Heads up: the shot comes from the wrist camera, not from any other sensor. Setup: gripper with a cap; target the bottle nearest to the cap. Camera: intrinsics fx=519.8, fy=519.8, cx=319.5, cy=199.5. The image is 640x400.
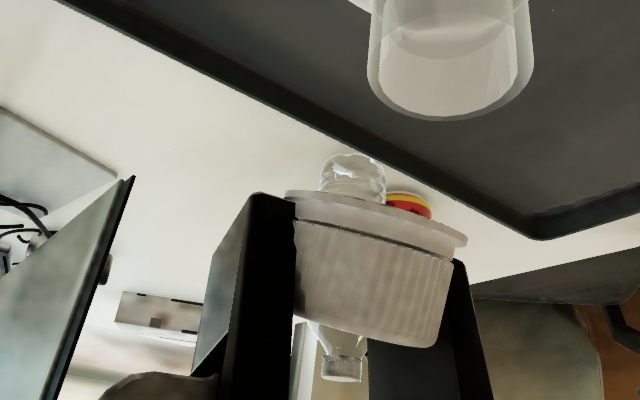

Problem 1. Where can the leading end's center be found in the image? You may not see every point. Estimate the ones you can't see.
[375, 213]
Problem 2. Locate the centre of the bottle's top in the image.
[445, 77]
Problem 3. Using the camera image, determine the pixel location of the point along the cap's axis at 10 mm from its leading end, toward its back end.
[358, 279]
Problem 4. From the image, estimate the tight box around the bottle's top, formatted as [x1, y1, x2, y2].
[378, 26, 517, 116]
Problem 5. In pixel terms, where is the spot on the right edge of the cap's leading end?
[468, 236]
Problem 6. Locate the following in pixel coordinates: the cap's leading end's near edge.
[362, 196]
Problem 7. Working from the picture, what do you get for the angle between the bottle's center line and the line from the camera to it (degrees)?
50°
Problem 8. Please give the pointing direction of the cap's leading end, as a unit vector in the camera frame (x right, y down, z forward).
[0.26, -0.96, 0.12]
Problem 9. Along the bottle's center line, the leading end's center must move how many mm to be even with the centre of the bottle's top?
25 mm
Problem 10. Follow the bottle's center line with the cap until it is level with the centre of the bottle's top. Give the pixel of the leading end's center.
[385, 81]
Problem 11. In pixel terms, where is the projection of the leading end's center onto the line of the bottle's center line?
[444, 212]
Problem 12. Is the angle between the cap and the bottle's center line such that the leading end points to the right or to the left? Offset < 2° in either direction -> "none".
right
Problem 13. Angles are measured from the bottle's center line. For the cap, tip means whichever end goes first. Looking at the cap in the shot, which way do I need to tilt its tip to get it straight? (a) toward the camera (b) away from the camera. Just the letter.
b
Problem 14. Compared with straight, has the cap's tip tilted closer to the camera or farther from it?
Closer to the camera.
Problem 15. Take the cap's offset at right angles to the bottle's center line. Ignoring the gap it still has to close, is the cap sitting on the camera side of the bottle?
No
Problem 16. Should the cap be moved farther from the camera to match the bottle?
No
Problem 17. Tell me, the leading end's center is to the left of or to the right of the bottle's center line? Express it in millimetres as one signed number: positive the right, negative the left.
-10
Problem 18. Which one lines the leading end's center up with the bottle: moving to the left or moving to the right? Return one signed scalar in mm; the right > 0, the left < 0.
10
